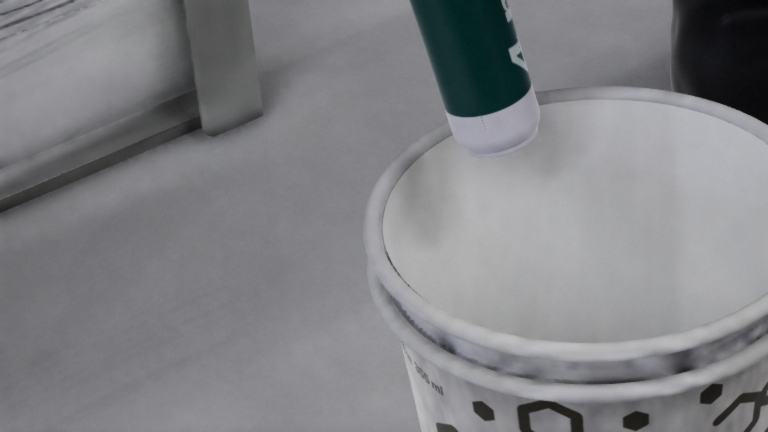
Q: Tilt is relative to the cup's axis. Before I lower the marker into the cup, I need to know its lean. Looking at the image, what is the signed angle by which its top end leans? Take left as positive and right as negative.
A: 13°
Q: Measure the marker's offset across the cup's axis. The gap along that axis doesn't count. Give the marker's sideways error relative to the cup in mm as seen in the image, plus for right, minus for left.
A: -17.2 mm
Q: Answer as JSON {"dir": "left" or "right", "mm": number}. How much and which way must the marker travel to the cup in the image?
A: {"dir": "right", "mm": 17.2}
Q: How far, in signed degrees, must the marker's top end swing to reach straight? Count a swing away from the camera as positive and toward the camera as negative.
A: -5°
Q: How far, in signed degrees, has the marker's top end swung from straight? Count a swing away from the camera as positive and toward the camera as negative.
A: +5°
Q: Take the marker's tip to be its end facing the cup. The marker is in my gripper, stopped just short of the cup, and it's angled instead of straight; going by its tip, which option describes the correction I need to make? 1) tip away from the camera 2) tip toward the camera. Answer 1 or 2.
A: 1
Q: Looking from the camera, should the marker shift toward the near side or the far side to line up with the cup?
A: Near side
